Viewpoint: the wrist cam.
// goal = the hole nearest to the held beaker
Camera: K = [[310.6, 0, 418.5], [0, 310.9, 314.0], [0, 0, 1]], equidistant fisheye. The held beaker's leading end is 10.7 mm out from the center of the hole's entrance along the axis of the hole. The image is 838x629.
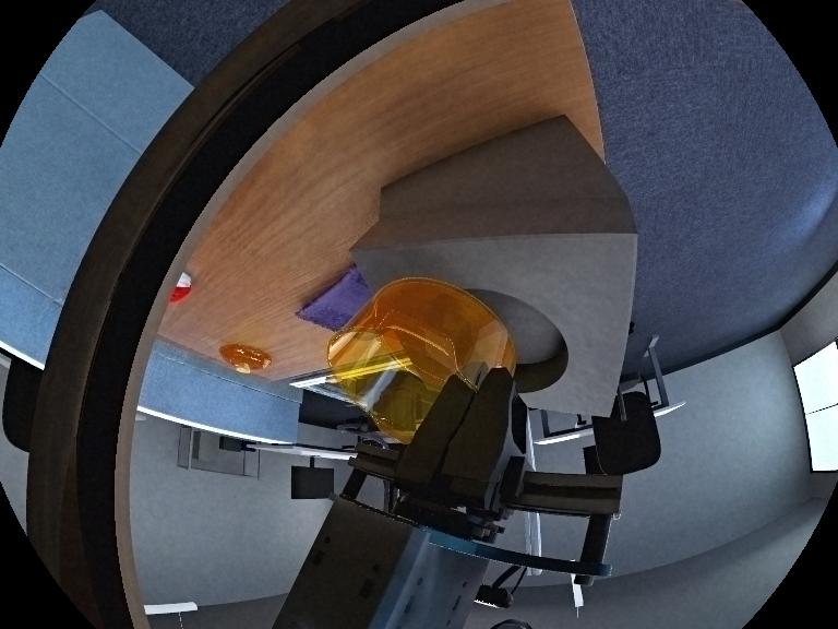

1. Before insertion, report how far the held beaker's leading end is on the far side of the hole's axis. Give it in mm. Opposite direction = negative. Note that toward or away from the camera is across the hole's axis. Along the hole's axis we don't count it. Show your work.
Leading end at [440, 342], hole at [490, 349]
Gap along the axis ≈ 10.7 mm
Pushed straight in, it lands at [447, 327]
Its miss has a component of 3.2 px toward the camera
Scale that way ≈ 1.13 px/mm
Offset = 3.2 / 1.13 = 2.8 mm
Answer: -2.8
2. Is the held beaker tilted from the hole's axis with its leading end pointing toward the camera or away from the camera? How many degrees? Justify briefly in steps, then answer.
Leading end at [440, 342]
30 mm back along its center line: [412, 386]
If it were straight, that would be at [414, 390]
The difference has a component of 2.1 px toward the camera
At about 0.9 px/mm, that's 2.1 / 0.9 = 2.3 mm
Its tail end leans asin(2.3 / 30) = 4° that way, so its leading end points away from the camera
Answer: 4° away
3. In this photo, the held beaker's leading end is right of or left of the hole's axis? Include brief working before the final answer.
Leading end at [440, 342], hole at [490, 349]
Gap along the axis ≈ 10.7 mm
Pushed straight in, it lands at [447, 327]
Its miss has a component of 48.4 px left
Scale that way ≈ 1.88 px/mm
Offset = 48.4 / 1.88 = 25.7 mm
Answer: left
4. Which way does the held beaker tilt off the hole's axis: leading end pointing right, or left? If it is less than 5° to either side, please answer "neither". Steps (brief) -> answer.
Leading end at [440, 342]
30 mm back along its center line: [412, 386]
If it were straight, that would be at [414, 390]
The difference has a component of 2.7 px left
At about 2.18 px/mm, that's 2.7 / 2.18 = 1.2 mm
Its tail end leans asin(1.2 / 30) = 2° that way, so its leading end points right
Answer: neither
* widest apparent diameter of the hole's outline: 154 px
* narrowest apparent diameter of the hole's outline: 95 px
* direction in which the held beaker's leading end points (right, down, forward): [0.45, -0.62, 0.64]
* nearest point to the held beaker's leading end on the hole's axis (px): [484, 365]
